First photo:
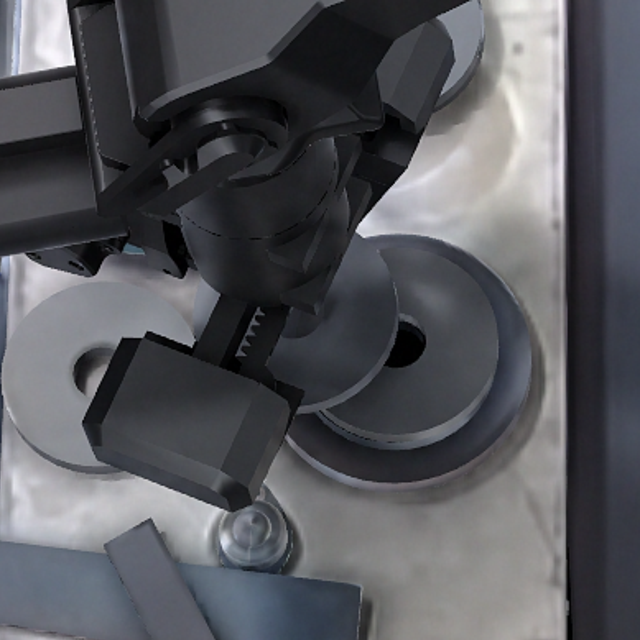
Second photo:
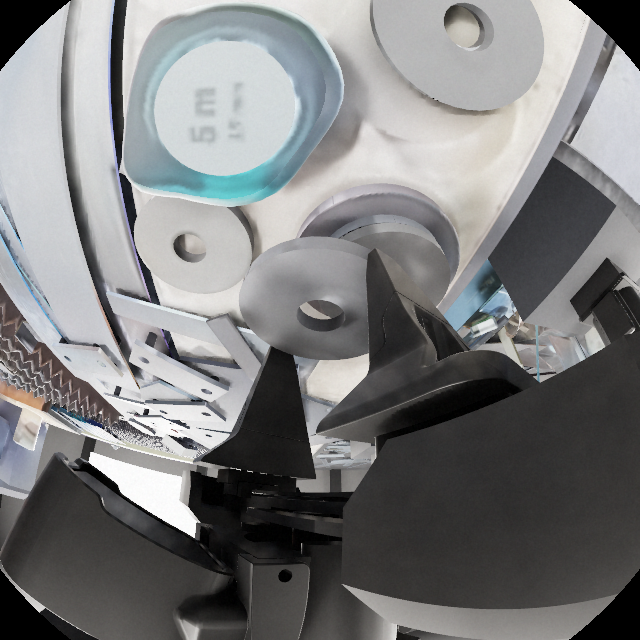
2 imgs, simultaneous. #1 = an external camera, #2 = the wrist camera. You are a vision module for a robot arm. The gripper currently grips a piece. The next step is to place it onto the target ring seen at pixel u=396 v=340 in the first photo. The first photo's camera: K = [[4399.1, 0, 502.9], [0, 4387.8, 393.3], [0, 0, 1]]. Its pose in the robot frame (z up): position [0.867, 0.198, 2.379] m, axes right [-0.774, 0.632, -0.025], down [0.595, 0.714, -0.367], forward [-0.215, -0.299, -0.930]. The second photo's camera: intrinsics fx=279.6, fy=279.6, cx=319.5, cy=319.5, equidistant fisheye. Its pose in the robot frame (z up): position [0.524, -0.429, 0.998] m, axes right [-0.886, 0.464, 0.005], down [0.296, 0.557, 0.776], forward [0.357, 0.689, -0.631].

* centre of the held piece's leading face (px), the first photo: [297, 318]
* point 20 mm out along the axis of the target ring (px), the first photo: [394, 319]
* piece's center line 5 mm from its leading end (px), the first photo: [295, 313]
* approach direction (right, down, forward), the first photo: [0.02, 0.37, 0.93]
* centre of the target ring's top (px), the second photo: [385, 289]
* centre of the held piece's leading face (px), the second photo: [322, 304]
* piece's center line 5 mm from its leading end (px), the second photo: [321, 312]
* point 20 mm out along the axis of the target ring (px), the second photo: [391, 318]
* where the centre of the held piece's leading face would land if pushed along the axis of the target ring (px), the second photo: [321, 277]
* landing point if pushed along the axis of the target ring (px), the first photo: [301, 337]

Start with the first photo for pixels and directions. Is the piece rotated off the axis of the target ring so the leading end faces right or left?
right

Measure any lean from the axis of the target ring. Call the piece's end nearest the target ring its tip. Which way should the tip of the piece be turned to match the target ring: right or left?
Left

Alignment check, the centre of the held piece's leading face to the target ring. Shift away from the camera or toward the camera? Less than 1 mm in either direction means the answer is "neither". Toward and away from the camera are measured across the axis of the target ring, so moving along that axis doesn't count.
toward

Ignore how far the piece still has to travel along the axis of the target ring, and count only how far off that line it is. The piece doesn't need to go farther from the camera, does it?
No, it doesn't.

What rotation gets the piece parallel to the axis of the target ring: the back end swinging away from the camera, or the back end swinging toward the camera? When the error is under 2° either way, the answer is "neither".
neither

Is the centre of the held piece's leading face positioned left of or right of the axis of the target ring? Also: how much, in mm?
left, 34.4 mm

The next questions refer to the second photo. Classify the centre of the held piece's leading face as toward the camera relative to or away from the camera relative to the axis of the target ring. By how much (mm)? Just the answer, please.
toward, 14.5 mm

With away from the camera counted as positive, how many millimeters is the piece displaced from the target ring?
-14.5 mm
